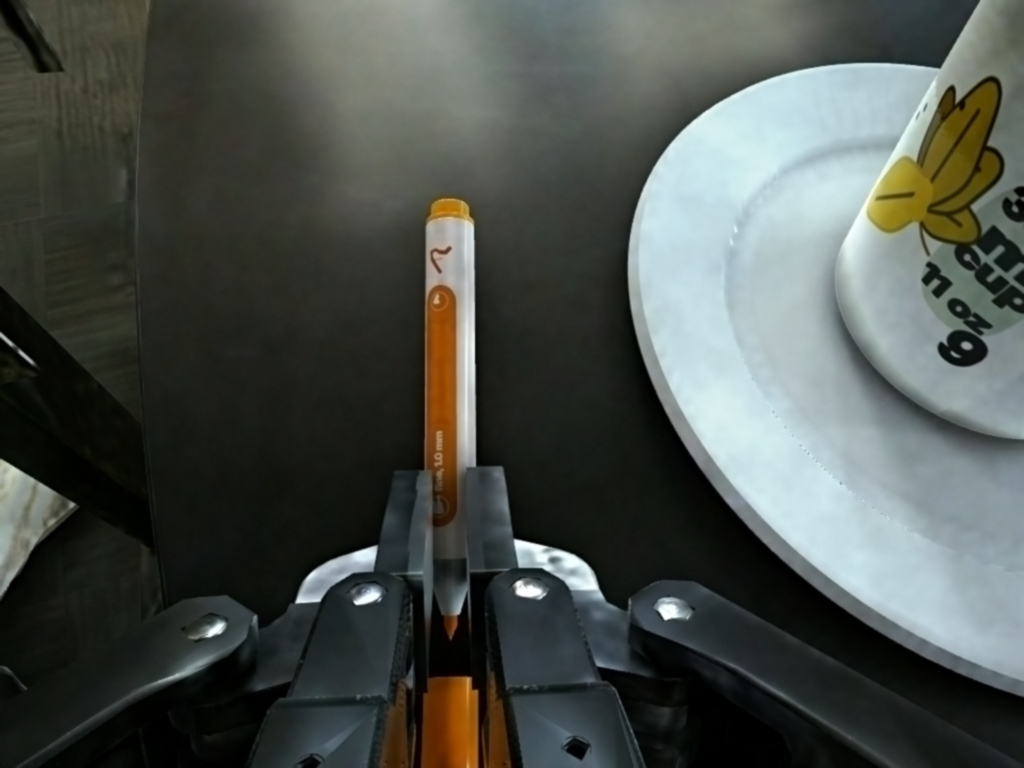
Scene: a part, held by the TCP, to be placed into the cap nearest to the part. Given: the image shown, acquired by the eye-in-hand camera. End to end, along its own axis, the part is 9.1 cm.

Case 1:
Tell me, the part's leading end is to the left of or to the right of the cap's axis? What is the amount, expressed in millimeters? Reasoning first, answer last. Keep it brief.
Leading end at (450, 640), cap at (451, 678)
Gap along the axis ≈ 6.9 mm
Pushed straight in, it lands at (450, 679)
Its miss has a component of 0.9 px to the left
Scale that way ≈ 5.24 px/mm
Offset = 0.9 / 5.24 = 0.2 mm
Answer: Left, 0.2 mm
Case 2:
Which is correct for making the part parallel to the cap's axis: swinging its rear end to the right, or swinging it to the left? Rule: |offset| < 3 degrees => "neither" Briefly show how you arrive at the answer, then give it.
Leading end at (450, 640)
50 mm back along its center line: (449, 389)
If it were straight, that would be at (454, 411)
The difference has a component of 4.2 px to the left
At about 4.55 px/mm, that's 4.2 / 4.55 = 0.9 mm
Its rear end leans asin(0.9 / 50) = 1° that way, so its leading end points to the right
Answer: neither
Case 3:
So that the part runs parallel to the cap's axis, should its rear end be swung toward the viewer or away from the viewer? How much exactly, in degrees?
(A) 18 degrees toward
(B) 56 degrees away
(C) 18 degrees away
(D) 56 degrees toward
C
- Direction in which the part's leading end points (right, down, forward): [0.02, 0.99, -0.16]
